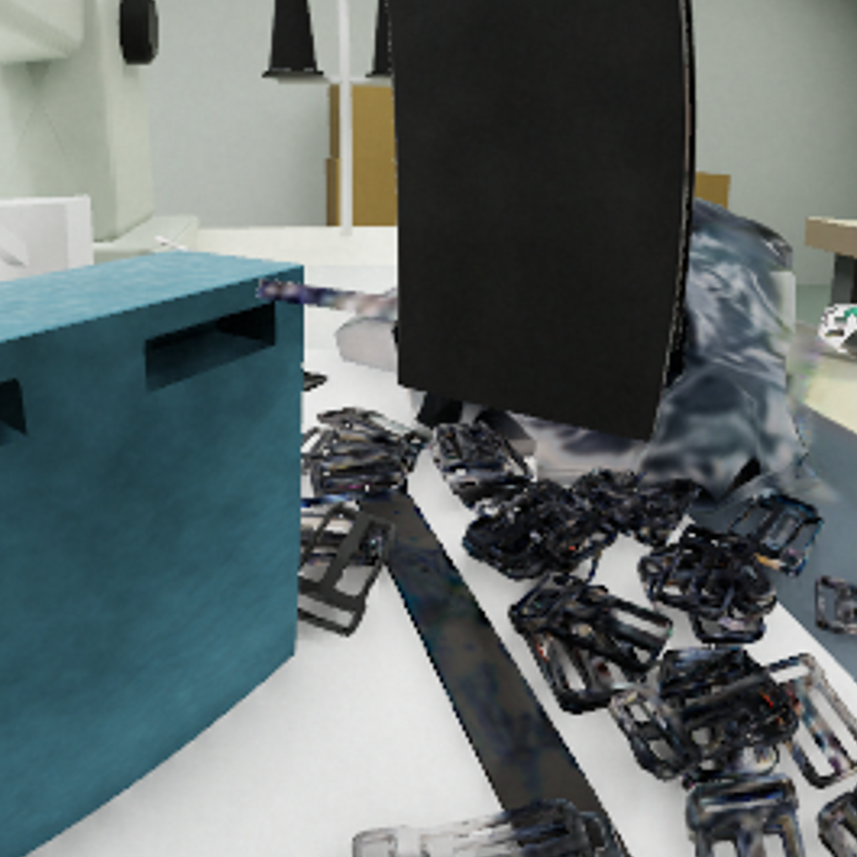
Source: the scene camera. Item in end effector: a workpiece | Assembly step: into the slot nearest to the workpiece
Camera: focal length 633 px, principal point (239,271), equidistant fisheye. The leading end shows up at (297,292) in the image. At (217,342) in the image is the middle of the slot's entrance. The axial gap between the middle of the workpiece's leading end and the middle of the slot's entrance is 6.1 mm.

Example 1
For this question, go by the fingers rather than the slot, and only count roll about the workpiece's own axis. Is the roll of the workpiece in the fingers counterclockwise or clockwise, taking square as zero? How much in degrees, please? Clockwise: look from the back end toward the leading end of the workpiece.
15° clockwise
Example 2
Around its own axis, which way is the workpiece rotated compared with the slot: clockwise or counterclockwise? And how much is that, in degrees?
14° clockwise
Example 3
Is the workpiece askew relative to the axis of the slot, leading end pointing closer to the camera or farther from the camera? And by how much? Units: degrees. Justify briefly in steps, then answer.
If it were straight, the workpiece would be seen about 56° from end-on
It's seen about 56° from end-on
Its back end leans 56 - 56 = 0°
=> 0°
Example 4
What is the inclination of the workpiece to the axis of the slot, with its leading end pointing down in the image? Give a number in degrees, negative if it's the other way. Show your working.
Leading end at (297,292)
10 mm back along its center line: (358,301)
If it were straight, that would be at (358,301)
The difference has a component of 0.0 px up in the image
At about 7.52 px/mm, that's 0.0 / 7.52 = 0.0 mm
Its back end leans asin(0.0 / 10) = 0° that way
=> 0
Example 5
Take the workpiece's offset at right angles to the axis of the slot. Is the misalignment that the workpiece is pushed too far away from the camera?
Yes
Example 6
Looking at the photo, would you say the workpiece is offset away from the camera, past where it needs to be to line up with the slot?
Yes
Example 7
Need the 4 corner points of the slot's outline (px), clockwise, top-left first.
(143,340), (276,300), (276,344), (146,393)
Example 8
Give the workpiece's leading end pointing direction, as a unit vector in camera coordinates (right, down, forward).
[-0.76, -0.11, 0.64]
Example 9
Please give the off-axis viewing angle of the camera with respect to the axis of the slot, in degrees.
49
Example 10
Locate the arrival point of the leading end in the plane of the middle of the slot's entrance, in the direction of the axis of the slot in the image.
(263,286)
